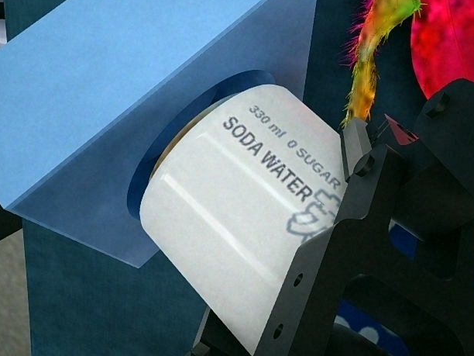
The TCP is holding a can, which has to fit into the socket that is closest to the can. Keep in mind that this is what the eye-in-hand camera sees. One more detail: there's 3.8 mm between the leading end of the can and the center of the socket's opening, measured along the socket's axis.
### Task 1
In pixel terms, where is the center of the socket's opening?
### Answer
(208, 150)

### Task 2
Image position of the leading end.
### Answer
(206, 149)

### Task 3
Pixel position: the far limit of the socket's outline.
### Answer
(229, 171)

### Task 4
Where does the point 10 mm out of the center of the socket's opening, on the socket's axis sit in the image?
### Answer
(226, 168)

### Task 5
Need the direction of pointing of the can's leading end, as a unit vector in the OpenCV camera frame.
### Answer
[-0.68, -0.67, 0.29]

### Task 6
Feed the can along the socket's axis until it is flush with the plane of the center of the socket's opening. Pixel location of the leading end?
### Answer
(199, 142)

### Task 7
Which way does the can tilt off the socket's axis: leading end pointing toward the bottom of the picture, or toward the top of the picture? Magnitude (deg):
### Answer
Up, 1 degree

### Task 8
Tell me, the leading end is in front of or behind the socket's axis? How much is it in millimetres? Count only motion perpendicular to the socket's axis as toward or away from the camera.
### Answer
In front, 11.0 mm

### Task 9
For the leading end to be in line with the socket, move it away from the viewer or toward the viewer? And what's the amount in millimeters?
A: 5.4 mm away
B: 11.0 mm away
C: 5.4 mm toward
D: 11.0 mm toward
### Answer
B
